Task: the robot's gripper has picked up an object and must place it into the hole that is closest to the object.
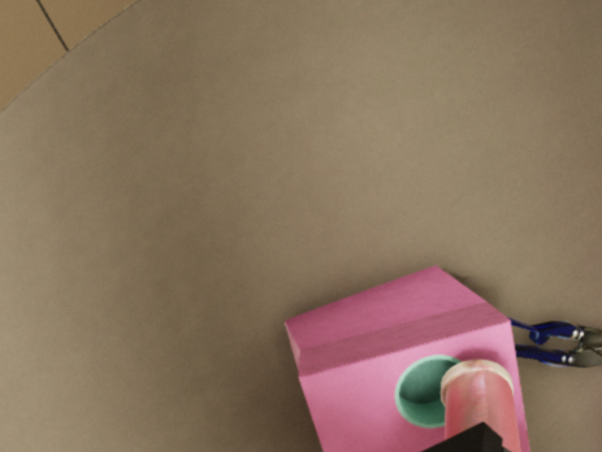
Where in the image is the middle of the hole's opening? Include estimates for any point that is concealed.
(435, 392)

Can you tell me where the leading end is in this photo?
(476, 385)

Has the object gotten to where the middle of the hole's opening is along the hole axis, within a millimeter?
No

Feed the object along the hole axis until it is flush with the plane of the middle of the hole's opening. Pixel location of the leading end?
(466, 373)

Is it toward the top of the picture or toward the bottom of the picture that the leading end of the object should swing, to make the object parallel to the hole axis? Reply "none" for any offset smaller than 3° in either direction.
Down

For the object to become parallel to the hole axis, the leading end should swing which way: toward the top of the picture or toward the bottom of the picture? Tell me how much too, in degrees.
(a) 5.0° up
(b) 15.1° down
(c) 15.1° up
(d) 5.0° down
b

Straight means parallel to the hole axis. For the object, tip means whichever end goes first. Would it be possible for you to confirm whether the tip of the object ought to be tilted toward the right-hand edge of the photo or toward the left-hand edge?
It ought to be tilted toward the left-hand edge.

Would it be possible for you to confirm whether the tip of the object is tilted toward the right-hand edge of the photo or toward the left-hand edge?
It is tilted toward the right-hand edge.

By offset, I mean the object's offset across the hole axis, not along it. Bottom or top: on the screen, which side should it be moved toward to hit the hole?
bottom

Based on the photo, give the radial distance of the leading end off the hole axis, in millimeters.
12 mm
